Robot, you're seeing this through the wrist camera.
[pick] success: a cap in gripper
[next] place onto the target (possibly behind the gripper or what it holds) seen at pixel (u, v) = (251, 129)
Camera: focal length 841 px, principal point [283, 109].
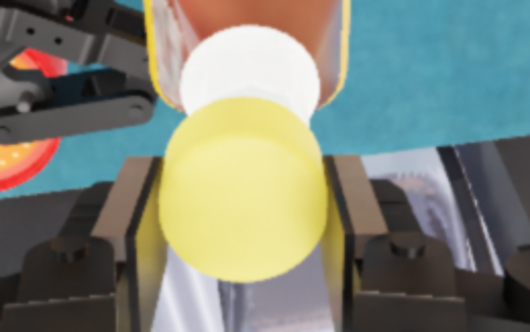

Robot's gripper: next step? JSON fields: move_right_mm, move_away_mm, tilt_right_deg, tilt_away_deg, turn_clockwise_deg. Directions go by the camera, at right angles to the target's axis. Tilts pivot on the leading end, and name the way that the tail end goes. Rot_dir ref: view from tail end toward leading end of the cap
{"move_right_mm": 1.7, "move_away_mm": 4.0, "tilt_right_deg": 0, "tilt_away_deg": 10, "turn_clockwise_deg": 0}
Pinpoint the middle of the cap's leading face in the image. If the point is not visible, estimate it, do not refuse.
[243, 169]
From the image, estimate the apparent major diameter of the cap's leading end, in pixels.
158 px
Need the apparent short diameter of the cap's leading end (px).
142 px
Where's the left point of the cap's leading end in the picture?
[163, 170]
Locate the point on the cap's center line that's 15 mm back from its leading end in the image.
[243, 206]
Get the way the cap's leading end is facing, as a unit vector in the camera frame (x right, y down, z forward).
[-0.05, -0.37, 0.93]
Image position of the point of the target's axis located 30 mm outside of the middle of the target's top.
[252, 216]
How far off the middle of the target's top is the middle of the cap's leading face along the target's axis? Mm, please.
20 mm
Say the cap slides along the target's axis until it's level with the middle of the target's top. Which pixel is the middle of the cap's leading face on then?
[243, 114]
